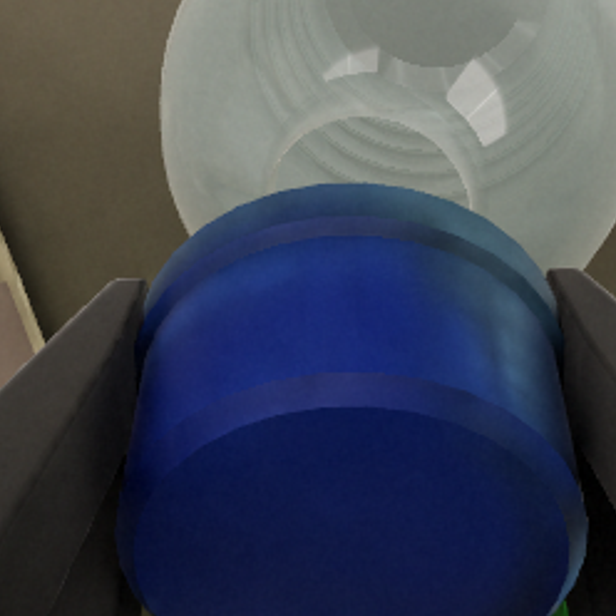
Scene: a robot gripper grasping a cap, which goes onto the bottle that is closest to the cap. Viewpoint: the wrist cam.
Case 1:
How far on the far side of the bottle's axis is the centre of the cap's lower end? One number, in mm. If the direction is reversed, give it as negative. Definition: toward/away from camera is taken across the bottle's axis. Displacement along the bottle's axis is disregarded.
-4.5

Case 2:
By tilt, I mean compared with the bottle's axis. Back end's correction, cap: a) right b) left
b

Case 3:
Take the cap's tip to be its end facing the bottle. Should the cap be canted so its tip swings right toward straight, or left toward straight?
Right

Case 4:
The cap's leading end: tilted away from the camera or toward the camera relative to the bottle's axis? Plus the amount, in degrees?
21 degrees toward

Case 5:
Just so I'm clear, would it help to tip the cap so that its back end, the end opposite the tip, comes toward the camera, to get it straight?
Yes
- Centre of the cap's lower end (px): (350, 352)
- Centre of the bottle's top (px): (365, 220)
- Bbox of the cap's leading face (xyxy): [139, 183, 561, 497]
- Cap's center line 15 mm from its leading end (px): (351, 503)
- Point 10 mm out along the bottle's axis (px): (358, 245)
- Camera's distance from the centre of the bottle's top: 16.3 cm
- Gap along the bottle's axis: 51.4 mm
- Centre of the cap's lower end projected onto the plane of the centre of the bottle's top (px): (389, 190)
